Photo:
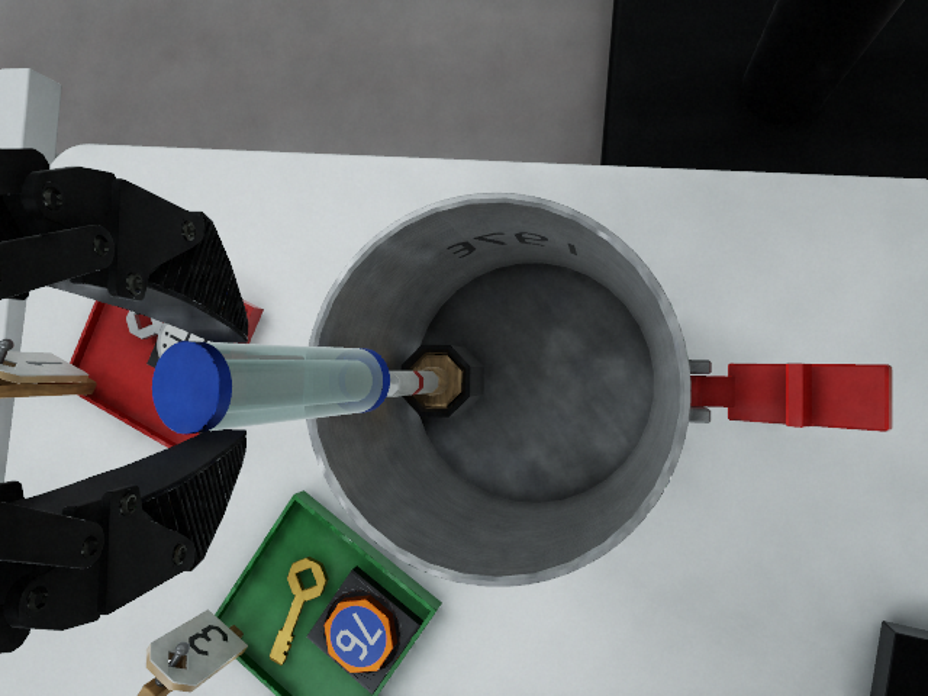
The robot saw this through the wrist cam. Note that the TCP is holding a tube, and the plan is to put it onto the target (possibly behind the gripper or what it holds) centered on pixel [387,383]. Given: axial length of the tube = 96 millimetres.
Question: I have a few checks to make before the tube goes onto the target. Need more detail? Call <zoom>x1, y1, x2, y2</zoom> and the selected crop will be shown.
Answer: <zoom>270, 320, 420, 470</zoom>
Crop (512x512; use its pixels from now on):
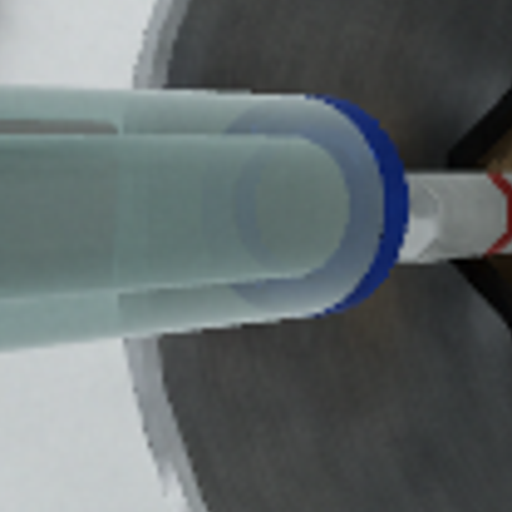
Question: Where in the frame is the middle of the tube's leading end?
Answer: [317, 204]
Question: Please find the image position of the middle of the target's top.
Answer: [398, 217]
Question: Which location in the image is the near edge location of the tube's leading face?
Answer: [410, 200]
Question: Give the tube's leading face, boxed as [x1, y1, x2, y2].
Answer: [227, 95, 410, 314]
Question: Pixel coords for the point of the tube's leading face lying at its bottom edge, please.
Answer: [320, 314]
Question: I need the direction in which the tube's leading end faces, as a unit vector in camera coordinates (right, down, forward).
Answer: [0.41, 0.02, 0.91]
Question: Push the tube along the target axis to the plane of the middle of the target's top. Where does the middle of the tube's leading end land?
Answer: [356, 203]
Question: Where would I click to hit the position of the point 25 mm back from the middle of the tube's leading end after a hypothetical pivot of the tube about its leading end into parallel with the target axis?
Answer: [236, 207]
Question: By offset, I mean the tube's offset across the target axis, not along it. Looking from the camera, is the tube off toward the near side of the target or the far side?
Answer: Far side
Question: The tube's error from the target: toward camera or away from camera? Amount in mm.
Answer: Away from camera, 5.9 mm.
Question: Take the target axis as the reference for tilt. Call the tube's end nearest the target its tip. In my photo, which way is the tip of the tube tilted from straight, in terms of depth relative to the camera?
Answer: Toward the camera
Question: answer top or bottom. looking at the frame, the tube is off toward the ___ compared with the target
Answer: top
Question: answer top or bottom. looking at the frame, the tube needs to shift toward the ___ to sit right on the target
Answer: bottom
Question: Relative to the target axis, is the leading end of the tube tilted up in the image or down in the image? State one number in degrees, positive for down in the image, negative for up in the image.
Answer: 0
